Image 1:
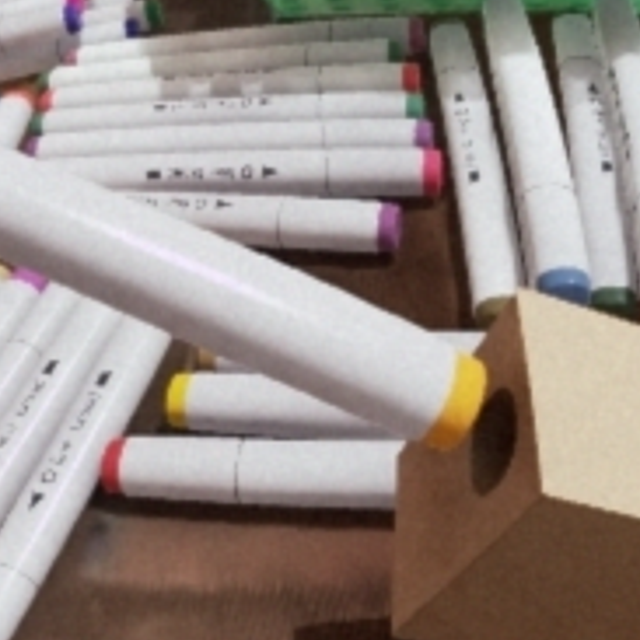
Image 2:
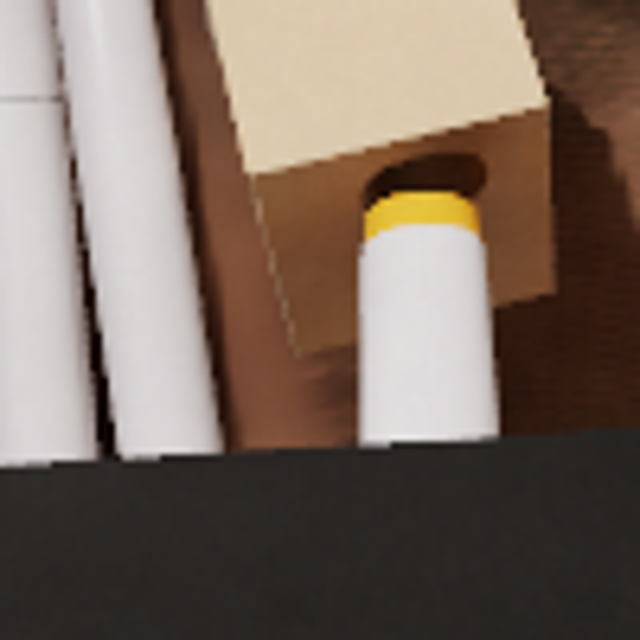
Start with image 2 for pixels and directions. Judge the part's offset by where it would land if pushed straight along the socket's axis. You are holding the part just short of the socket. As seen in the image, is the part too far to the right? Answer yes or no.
No
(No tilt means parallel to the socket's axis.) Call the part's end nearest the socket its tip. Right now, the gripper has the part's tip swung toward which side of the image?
Right
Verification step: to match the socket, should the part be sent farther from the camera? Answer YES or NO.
YES
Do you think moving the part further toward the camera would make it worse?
Yes
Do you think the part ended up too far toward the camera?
Yes
